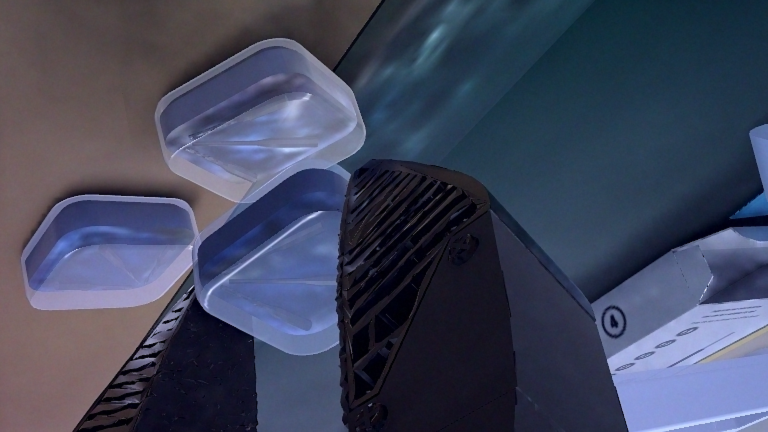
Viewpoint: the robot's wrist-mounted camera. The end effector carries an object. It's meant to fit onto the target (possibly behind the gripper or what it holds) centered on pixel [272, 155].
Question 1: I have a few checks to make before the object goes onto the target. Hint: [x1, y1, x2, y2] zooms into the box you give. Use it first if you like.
[80, 30, 440, 390]
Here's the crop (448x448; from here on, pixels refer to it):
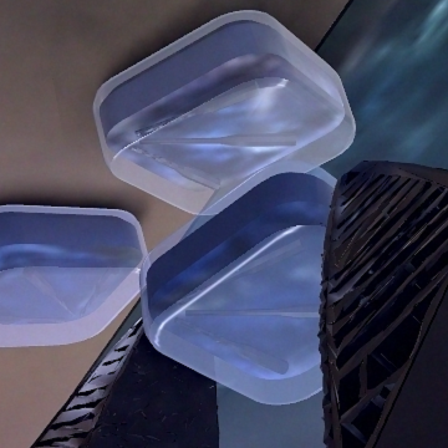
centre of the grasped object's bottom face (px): x=279, y=255
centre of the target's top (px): x=239, y=156
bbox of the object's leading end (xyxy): [119, 139, 429, 351]
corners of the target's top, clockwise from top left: x=92, y=171, x=274, y=69, x=371, y=143, x=210, y=227
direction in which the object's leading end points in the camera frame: [-0.20, -0.72, 0.66]
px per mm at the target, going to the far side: 2.9
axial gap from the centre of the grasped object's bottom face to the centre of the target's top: 20.9 mm
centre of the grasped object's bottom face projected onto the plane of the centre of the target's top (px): x=245, y=145
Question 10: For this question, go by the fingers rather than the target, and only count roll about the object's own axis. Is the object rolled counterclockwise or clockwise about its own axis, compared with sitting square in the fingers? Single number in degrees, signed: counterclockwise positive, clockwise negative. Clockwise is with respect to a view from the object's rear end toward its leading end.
0
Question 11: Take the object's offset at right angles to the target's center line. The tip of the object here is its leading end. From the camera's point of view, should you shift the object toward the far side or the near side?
The far side
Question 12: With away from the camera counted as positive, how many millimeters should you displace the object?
3.0 mm
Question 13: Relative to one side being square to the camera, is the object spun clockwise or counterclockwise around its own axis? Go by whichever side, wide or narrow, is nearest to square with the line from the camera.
counterclockwise
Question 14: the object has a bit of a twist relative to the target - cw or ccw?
ccw
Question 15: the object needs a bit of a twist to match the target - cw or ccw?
cw
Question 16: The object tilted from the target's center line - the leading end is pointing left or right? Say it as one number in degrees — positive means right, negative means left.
+4
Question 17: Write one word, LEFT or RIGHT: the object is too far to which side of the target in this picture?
RIGHT
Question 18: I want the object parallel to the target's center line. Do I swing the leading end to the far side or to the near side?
near side
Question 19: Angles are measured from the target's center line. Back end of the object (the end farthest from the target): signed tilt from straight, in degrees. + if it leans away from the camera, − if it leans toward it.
-18°
